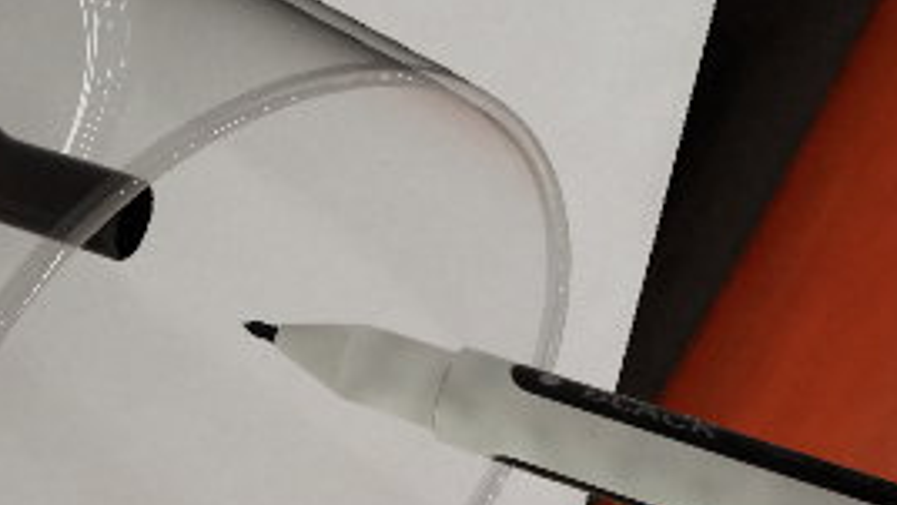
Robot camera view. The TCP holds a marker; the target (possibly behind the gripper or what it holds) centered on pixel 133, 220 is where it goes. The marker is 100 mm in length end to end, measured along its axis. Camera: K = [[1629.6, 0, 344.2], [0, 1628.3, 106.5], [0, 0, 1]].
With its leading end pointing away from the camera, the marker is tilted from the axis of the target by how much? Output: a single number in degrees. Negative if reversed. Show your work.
If it were straight, the marker would be seen about 72° from end-on
It's seen about 68° from end-on
Its back end leans 72 - 68 = 4° closer to the camera, so its leading end points farther from the camera
Answer: 4
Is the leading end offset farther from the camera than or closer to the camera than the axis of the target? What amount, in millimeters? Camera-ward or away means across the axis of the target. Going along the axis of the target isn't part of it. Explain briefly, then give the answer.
Leading end at (240, 323), target at (133, 220)
Gap along the axis ≈ 17.4 mm
Pushed straight in, it lands at (104, 279)
Its miss has a component of 9.1 px closer to the camera
Scale that way ≈ 3.37 px/mm
Offset = 9.1 / 3.37 = 2.7 mm
Answer: 2.7 mm closer
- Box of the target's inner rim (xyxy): [115, 184, 151, 256]
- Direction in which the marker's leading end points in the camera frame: [-0.90, -0.24, 0.35]
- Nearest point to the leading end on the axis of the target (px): (267, 262)
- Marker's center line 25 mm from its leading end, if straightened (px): (449, 390)
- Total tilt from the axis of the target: 4°
